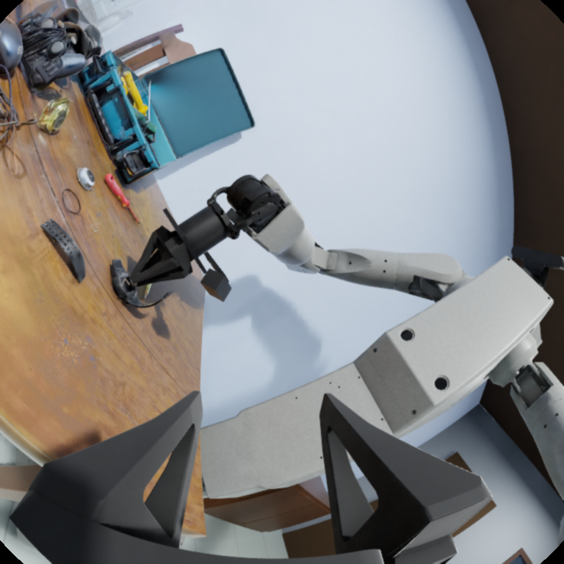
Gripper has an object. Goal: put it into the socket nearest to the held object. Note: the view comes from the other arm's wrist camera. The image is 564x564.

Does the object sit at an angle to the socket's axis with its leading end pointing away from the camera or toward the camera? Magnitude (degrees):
Can't tell exactly from this view: probably between 22° toward and 8° away. I'd look again from closer, or from another side.

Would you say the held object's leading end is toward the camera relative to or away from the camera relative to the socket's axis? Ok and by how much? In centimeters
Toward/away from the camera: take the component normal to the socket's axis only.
Unclear from this view: probably between 0.80 cm toward and 0.60 cm away. A closer look or another angle would help.

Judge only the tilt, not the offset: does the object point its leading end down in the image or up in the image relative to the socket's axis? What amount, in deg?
Unclear from this view: somewhere between 21° up and 8° down. I'd look again from closer, or from another side.

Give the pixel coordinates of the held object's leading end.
(132, 280)

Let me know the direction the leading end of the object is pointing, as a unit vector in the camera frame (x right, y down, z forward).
[-0.88, 0.44, -0.17]

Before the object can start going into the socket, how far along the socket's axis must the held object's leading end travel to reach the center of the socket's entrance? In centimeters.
0.75 cm

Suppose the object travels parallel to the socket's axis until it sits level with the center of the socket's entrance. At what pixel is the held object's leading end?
(128, 282)
